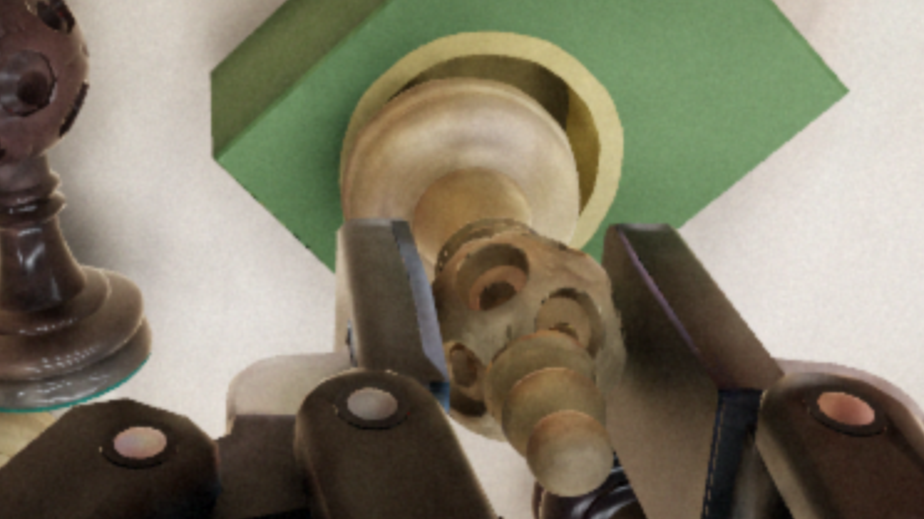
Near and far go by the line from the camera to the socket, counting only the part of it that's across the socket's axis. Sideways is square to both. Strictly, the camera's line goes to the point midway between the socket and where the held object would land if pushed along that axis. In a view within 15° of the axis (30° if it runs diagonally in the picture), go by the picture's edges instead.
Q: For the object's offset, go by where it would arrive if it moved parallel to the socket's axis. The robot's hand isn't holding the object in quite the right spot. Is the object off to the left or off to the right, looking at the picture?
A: It's off to the left.
